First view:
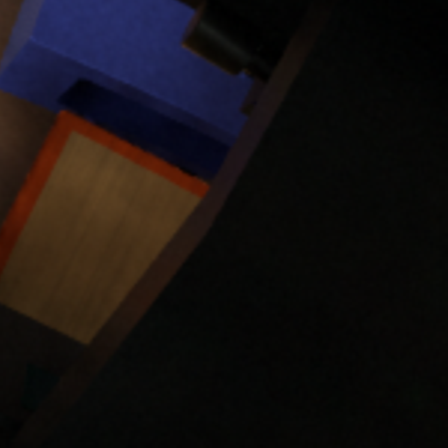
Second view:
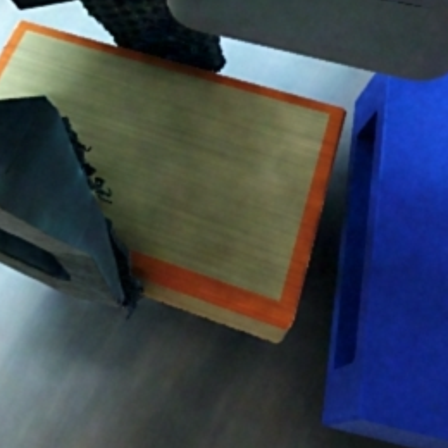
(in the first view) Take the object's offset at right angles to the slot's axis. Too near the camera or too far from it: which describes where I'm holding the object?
Too near the camera.
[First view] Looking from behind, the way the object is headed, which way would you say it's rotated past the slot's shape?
Counterclockwise.
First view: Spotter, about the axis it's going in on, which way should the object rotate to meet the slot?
Clockwise
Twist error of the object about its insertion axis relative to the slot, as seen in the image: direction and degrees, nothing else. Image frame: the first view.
counterclockwise 10°
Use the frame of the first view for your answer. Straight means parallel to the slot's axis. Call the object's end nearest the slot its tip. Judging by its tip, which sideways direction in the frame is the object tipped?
Right
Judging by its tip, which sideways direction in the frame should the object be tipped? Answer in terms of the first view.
Left
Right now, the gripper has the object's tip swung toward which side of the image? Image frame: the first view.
Right
